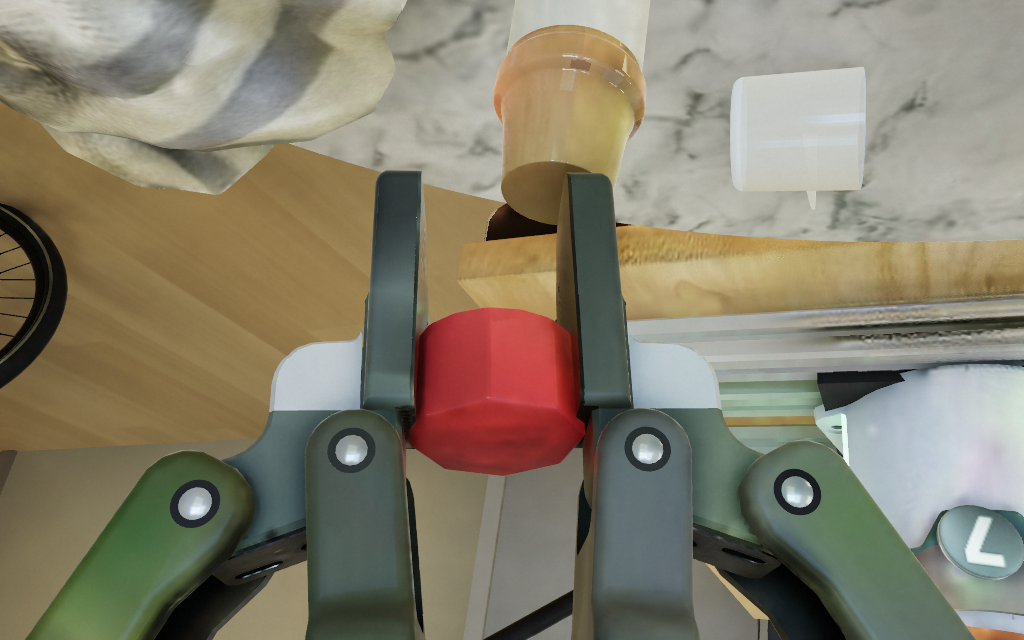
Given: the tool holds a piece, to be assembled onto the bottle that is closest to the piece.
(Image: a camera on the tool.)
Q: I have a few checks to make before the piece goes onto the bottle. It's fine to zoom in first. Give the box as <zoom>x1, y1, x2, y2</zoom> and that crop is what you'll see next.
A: <zoom>310, 70, 870, 630</zoom>
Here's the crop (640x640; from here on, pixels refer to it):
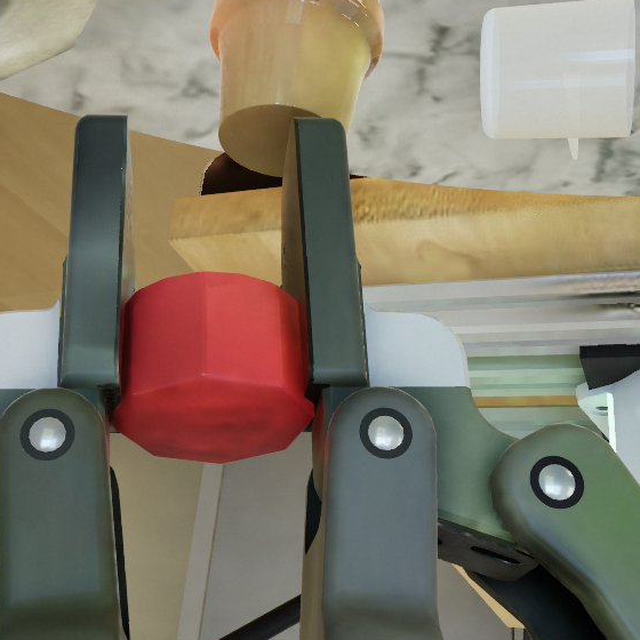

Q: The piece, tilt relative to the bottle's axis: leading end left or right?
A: Left

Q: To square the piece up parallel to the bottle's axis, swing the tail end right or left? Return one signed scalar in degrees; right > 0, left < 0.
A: -9

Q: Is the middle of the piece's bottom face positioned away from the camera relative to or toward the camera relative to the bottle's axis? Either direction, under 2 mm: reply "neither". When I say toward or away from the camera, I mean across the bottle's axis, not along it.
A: neither

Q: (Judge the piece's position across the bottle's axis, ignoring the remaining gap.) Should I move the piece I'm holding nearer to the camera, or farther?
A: I should move it farther.

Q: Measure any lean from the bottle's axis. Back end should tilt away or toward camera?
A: away

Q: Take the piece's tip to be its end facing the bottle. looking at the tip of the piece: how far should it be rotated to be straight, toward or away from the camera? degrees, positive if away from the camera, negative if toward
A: -8°
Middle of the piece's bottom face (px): (211, 322)
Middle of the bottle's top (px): (280, 143)
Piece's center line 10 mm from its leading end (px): (212, 391)
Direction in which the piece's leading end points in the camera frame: [-0.02, -0.83, 0.56]
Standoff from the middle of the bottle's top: 29.8 mm
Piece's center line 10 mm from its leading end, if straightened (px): (199, 395)
